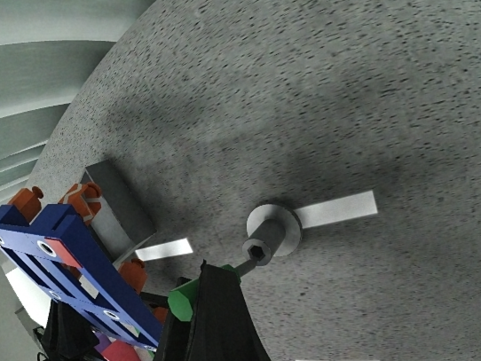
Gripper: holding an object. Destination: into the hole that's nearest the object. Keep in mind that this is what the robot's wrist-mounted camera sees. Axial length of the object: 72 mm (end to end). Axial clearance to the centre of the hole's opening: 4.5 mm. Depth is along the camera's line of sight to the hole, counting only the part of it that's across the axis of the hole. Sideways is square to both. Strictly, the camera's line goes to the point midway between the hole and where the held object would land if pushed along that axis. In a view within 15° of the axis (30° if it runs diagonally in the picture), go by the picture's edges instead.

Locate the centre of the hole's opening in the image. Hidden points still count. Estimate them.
(256, 252)

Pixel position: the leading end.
(256, 261)

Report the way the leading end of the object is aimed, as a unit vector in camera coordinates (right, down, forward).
[0.63, -0.21, 0.75]

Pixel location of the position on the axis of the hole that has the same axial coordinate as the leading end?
(253, 256)

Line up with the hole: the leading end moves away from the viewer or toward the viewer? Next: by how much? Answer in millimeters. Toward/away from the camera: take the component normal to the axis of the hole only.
2.3 mm toward

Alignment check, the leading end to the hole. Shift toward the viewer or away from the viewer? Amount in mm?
2.3 mm toward

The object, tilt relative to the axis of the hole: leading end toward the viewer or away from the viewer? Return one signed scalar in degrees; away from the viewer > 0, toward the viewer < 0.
7

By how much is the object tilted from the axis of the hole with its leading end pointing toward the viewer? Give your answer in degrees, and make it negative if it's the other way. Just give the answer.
-7

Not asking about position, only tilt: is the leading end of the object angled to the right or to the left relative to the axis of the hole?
Right

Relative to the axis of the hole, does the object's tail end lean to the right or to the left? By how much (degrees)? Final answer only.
12° left

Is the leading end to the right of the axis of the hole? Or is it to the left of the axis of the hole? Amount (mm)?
3.4 mm right
